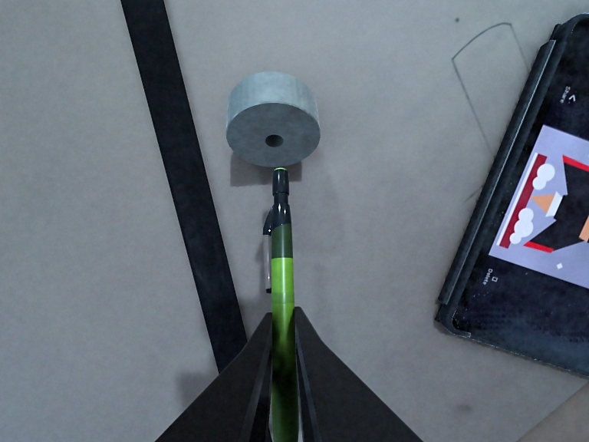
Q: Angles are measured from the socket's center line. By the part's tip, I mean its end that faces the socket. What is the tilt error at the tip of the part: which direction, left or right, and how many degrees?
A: Right, 2°
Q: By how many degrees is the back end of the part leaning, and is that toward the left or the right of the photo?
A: 2°, toward the left.
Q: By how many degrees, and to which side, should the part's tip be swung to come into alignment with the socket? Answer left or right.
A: 2 degrees, left
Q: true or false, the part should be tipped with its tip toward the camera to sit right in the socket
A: false
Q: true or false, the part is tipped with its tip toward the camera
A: true
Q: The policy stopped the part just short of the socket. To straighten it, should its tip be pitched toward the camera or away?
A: Its tip should be pitched away from the camera.
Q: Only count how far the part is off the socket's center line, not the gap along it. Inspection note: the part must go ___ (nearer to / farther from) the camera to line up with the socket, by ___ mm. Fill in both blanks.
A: Nearer to, 2.1 mm
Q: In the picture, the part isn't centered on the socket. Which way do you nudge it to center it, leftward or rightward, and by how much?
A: Leftward, 2.7 mm
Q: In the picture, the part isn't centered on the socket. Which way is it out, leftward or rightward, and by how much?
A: Rightward, 2.7 mm
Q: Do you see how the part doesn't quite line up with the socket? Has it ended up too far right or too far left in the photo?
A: It's ended up too far right.
